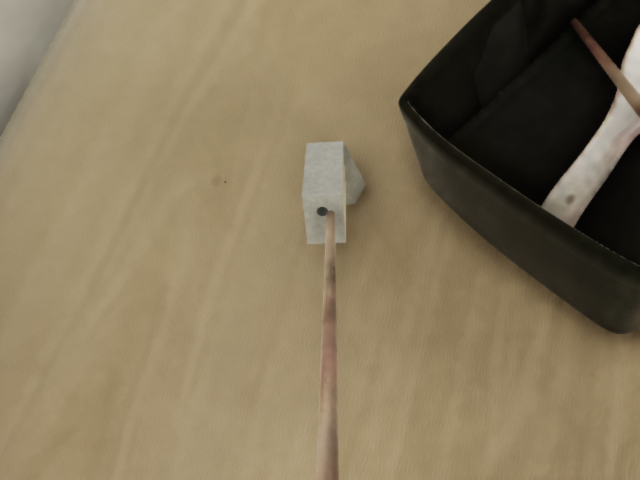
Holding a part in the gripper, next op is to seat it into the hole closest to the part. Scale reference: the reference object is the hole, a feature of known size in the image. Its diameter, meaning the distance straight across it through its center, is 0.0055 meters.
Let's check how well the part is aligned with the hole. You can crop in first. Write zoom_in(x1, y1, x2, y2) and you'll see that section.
zoom_in(280, 180, 380, 280)
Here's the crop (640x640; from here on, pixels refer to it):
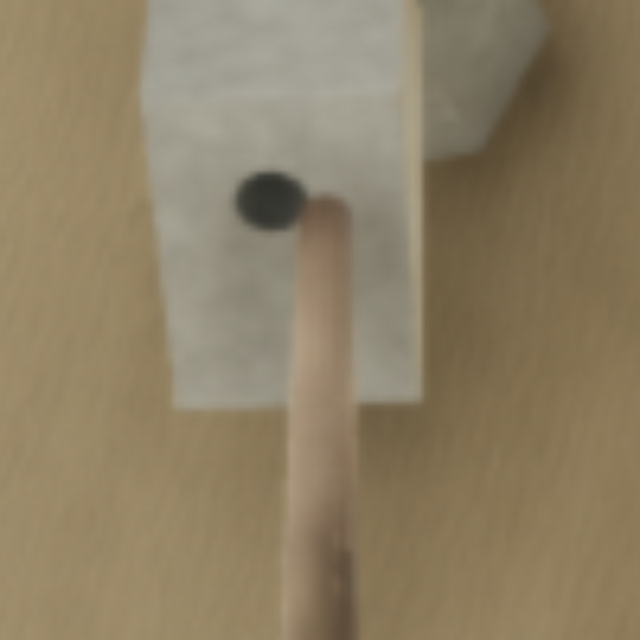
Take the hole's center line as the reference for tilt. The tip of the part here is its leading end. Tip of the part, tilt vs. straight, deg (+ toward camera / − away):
-7°
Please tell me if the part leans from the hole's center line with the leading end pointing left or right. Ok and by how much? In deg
0 degrees
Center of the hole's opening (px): (271, 201)
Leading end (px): (325, 213)
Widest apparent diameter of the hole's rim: 76 px
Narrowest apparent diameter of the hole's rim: 59 px
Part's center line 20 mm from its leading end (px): (323, 363)
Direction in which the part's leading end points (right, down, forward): [0.02, -0.54, 0.84]
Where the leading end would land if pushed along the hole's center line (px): (325, 208)
